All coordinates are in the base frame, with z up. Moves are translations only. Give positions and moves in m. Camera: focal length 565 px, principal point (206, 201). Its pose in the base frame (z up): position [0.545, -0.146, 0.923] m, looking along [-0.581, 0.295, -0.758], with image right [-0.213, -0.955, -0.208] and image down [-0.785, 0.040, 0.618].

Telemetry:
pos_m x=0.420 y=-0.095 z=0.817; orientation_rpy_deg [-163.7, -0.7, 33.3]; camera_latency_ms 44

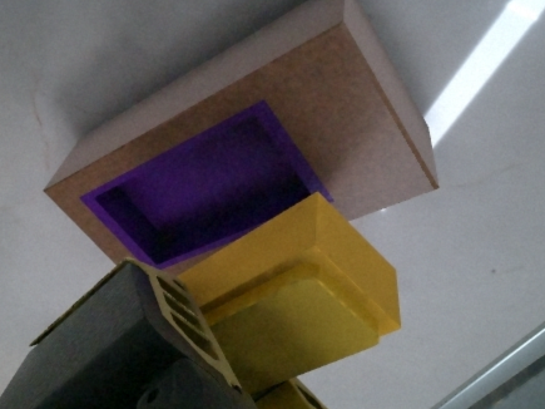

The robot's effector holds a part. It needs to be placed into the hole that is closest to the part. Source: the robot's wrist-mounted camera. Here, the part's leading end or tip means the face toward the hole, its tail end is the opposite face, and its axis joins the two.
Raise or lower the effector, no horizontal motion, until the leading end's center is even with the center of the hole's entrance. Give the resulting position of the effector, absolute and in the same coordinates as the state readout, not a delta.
x=0.420 y=-0.095 z=0.783
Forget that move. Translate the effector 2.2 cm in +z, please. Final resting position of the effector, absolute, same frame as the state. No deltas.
x=0.420 y=-0.095 z=0.839
